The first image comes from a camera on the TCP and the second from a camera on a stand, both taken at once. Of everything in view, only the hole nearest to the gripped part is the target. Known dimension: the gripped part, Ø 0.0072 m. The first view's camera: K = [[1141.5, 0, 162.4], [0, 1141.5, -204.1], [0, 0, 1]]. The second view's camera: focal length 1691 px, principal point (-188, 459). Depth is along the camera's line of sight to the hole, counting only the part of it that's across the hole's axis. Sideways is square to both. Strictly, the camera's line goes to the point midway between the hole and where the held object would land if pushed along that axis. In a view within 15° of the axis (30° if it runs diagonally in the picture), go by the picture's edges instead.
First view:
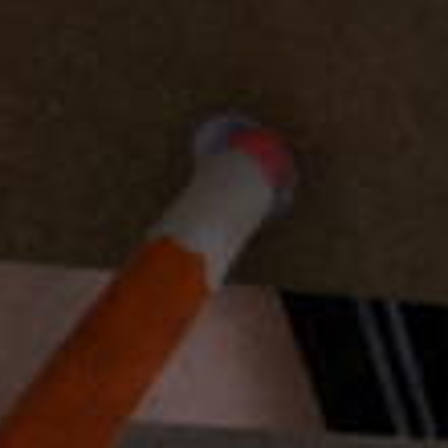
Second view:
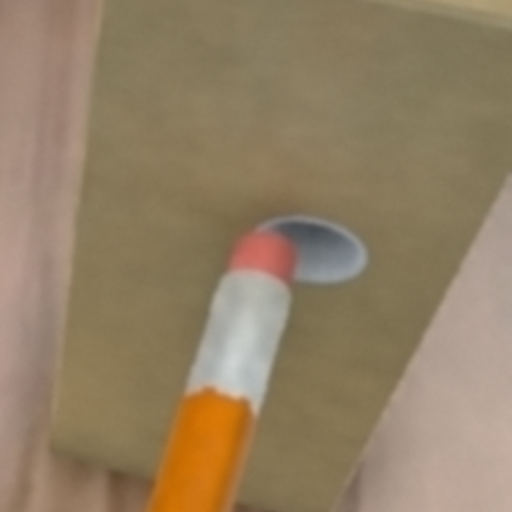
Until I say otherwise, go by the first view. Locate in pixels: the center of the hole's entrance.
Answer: (243, 166)
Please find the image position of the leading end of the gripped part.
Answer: (260, 152)
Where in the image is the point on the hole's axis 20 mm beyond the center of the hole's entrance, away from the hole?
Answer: (148, 294)
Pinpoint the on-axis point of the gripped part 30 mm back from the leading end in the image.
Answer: (107, 362)
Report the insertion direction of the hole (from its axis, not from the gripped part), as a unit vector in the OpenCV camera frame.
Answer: [0.47, -0.29, 0.83]
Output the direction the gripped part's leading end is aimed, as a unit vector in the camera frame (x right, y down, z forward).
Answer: [0.45, -0.26, 0.85]
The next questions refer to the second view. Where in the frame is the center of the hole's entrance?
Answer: (307, 250)
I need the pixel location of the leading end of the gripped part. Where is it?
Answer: (268, 245)
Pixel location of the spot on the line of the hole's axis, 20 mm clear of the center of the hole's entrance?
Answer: (265, 420)
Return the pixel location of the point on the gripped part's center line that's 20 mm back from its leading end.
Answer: (217, 415)
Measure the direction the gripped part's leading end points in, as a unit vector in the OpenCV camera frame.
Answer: [0.35, -0.85, 0.39]
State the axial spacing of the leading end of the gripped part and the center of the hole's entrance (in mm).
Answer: 3.5 mm
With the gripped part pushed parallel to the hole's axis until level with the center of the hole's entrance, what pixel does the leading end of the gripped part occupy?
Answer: (276, 216)
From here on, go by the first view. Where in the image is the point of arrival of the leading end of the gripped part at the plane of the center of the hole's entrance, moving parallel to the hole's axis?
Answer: (275, 132)
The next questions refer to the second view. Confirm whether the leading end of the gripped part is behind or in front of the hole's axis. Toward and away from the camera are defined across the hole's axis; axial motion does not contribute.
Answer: In front
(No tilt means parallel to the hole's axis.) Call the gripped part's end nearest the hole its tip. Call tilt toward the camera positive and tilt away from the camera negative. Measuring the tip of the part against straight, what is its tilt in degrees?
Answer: -2°
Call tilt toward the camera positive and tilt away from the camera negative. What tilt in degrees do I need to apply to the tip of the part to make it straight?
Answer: +2°
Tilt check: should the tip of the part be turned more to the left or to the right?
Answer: left
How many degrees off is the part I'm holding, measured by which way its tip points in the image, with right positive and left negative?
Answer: 2°
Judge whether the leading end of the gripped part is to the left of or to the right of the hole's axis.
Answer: Left
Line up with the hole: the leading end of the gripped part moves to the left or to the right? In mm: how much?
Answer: Right, 3.8 mm
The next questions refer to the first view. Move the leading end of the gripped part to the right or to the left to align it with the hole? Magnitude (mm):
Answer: Left, 0.6 mm
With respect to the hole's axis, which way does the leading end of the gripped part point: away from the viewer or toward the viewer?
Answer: Away
